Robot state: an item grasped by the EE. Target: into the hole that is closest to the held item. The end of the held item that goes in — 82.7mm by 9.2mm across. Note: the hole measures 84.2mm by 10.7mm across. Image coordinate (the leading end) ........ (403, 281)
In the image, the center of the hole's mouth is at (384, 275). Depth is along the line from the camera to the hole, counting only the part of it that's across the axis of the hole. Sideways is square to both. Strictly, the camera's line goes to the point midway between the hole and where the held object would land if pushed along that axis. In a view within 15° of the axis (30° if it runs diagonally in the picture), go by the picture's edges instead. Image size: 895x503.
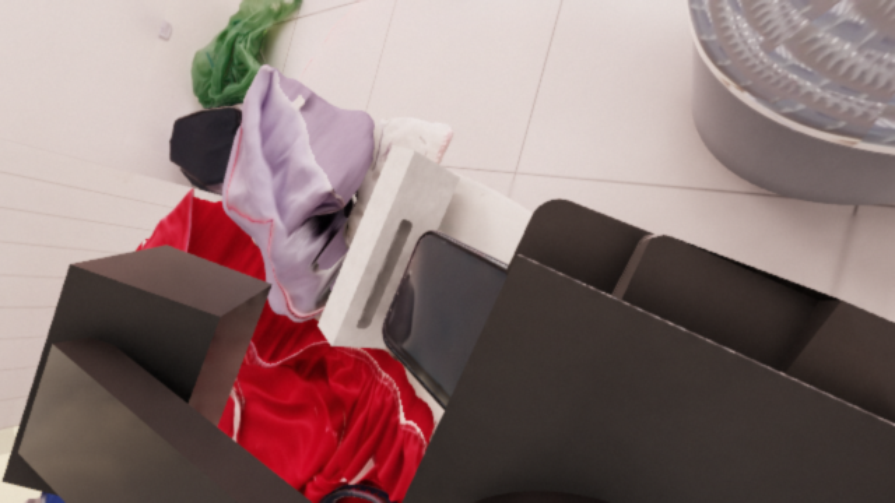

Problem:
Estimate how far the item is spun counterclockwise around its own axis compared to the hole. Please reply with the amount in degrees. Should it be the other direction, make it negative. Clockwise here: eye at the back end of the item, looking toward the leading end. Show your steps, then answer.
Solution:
Across its leading end, its midline runs from (385, 324) to (421, 238)
Matched to the hole, that would run from (384, 324) to (421, 238)
So it's rolled about 1° counterclockwise
Answer: +1
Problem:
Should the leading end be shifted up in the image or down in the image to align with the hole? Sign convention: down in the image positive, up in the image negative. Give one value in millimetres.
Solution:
+4.5
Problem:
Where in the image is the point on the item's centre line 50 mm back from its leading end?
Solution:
(449, 317)
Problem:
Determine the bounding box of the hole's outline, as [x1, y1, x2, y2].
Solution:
[355, 218, 414, 329]
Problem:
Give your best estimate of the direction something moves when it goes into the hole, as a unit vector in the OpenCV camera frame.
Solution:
[-0.60, -0.34, 0.72]
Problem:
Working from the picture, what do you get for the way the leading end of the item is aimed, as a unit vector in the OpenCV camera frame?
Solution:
[-0.61, -0.33, 0.71]
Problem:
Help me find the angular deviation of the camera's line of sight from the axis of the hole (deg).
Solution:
37°
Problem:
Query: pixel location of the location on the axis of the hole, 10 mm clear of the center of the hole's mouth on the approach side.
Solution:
(391, 281)
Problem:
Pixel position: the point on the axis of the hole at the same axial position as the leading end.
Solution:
(397, 285)
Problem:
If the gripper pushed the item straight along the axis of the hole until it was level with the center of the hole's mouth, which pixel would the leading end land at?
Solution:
(390, 272)
